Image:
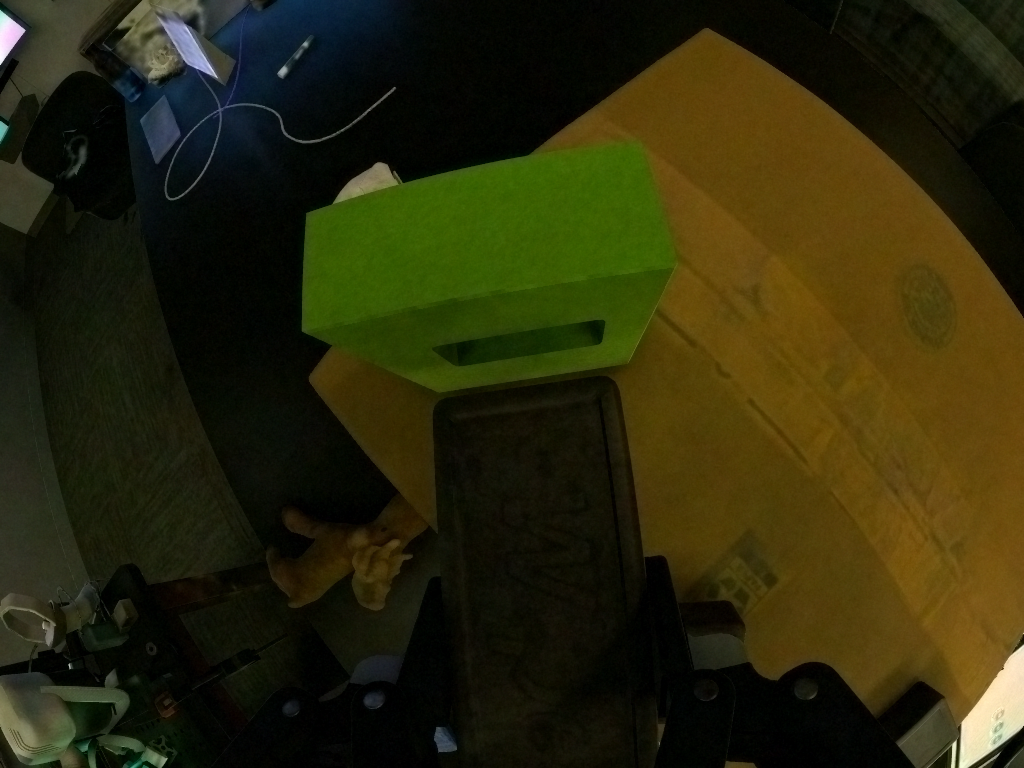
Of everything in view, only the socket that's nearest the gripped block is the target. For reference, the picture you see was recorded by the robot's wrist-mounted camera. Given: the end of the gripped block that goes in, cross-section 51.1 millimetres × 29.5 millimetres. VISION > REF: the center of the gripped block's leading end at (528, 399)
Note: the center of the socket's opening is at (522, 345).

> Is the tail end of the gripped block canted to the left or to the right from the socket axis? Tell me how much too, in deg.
2 degrees left

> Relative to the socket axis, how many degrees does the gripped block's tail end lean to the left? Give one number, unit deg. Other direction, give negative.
+2

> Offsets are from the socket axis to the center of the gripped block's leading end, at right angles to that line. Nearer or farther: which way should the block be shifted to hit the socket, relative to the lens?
Farther

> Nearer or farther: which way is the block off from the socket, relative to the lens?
Nearer

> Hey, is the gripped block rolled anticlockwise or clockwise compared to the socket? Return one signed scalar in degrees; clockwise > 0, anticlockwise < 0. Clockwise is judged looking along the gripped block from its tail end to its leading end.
0

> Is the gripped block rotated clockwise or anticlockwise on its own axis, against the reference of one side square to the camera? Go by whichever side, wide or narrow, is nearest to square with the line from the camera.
Anticlockwise

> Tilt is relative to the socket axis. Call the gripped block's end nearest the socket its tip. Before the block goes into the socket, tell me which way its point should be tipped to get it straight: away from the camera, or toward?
Toward

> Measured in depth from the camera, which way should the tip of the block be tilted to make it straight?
Toward the camera
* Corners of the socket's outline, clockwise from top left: (428, 347), (606, 318), (601, 344), (456, 367)
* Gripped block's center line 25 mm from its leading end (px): (537, 485)
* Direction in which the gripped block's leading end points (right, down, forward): [-0.08, -0.93, 0.35]
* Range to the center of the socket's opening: 14.6 cm
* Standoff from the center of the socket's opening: 19.3 mm
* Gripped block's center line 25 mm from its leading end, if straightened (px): (540, 485)
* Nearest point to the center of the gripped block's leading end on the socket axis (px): (530, 404)
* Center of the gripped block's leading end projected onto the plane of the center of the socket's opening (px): (520, 336)
